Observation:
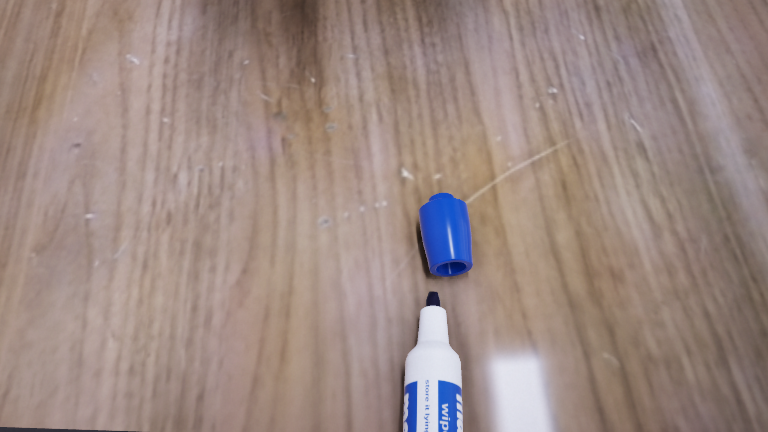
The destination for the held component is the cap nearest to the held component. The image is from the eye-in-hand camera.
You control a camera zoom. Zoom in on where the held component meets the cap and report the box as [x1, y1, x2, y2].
[340, 230, 480, 370]
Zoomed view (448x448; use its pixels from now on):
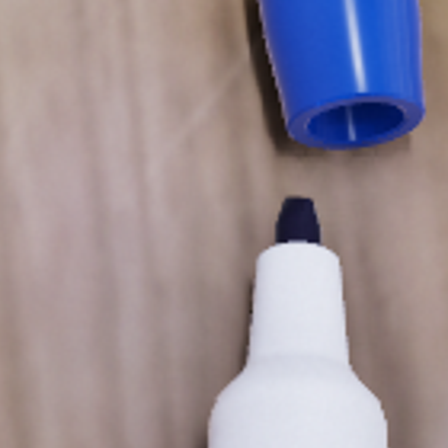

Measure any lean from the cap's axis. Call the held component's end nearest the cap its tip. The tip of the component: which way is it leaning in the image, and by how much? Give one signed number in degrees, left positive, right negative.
-6°

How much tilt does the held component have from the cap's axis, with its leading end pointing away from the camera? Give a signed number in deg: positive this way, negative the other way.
+9

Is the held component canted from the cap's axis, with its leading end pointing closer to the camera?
No

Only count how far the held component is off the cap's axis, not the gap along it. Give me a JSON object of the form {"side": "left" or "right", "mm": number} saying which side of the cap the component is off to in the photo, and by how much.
{"side": "left", "mm": 7.8}

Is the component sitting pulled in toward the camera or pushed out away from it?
Pushed out away from the camera, 4.5 mm.

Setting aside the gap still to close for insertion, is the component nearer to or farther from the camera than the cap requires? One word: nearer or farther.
farther
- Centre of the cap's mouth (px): x=356, y=123
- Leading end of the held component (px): x=293, y=191
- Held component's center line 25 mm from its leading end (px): x=292, y=406
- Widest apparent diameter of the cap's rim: 97 px
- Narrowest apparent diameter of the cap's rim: 37 px
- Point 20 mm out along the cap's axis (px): x=381, y=299
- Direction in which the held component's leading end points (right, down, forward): [0.05, -0.81, 0.59]
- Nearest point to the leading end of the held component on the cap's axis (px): x=362, y=168
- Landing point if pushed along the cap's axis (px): x=287, y=147
